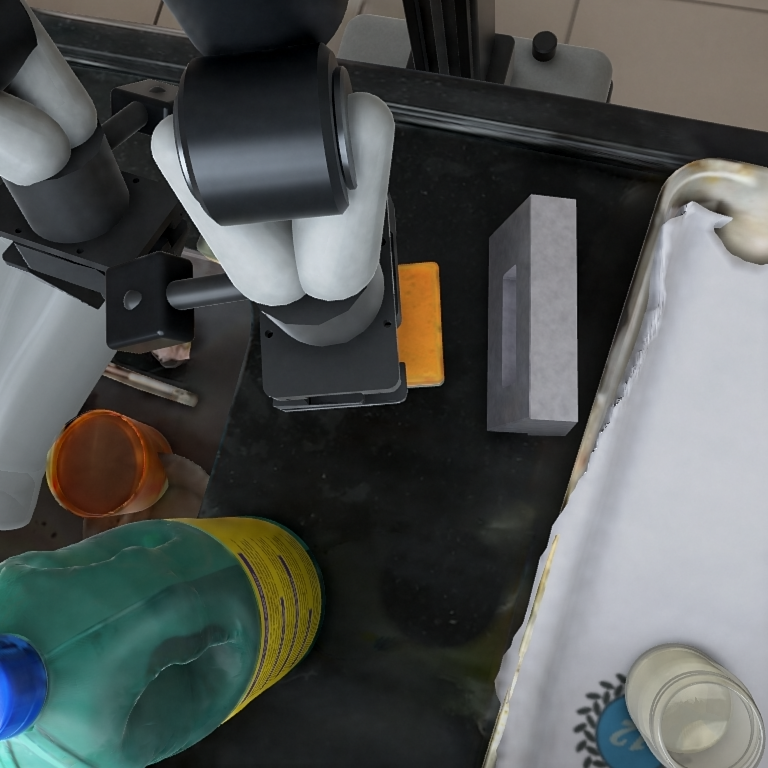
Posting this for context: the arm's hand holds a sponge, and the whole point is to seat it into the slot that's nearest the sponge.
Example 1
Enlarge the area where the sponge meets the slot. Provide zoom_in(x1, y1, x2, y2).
zoom_in(300, 220, 550, 470)
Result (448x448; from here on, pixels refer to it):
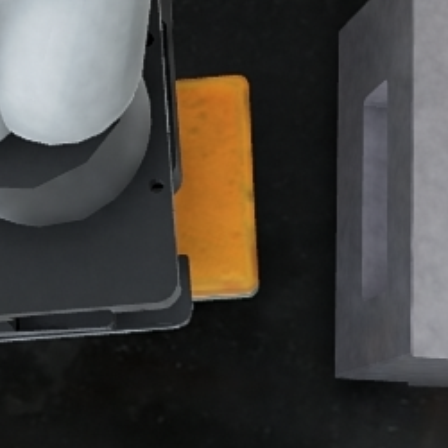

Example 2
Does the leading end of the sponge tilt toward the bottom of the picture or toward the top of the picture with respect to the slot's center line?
up

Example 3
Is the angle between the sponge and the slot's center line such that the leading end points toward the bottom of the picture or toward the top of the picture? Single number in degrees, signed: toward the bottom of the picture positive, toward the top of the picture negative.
-8

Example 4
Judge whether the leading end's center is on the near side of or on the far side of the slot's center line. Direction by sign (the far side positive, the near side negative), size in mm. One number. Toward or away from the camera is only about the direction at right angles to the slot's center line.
-4.7

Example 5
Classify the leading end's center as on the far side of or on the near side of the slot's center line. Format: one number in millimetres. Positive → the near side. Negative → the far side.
4.7

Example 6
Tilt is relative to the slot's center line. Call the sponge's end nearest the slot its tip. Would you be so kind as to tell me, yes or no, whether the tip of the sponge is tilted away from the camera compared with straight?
No

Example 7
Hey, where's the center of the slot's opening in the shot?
x=374, y=191

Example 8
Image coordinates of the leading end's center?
x=254, y=186

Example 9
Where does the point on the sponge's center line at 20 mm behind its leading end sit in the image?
x=194, y=189

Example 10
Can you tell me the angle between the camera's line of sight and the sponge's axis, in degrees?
90 degrees

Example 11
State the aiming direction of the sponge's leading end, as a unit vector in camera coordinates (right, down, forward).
[1.00, -0.05, -0.07]

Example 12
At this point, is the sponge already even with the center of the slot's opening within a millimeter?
no

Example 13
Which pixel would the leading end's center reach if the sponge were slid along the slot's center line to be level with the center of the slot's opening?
x=379, y=196

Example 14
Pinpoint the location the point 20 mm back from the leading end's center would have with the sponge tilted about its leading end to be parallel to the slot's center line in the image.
x=196, y=181

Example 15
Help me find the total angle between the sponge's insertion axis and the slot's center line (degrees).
17 degrees
